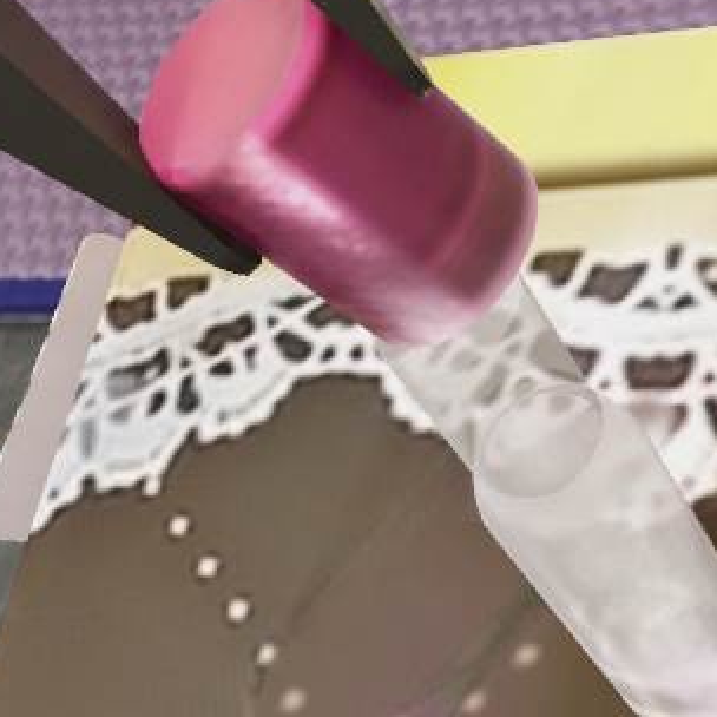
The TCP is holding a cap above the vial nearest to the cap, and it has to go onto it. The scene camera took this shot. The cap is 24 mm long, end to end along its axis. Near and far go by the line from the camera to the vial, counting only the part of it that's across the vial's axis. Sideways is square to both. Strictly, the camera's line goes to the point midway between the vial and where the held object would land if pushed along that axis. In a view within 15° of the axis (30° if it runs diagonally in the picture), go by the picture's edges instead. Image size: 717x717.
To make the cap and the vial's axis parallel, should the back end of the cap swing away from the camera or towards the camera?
towards
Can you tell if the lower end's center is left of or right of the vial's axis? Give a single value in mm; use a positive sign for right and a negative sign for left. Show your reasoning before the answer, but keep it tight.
Lower end at [447, 247], vial at [444, 303]
Gap along the axis ≈ 6.3 mm
Pushed straight on, it lands at [477, 292]
Its miss has a component of 33.9 px right
Scale that way ≈ 13.09 px/mm
Offset = 33.9 / 13.09 = 2.6 mm
=> 2.6
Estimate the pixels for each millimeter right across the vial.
13.1
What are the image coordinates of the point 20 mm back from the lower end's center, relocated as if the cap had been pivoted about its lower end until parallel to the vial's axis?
[335, 79]
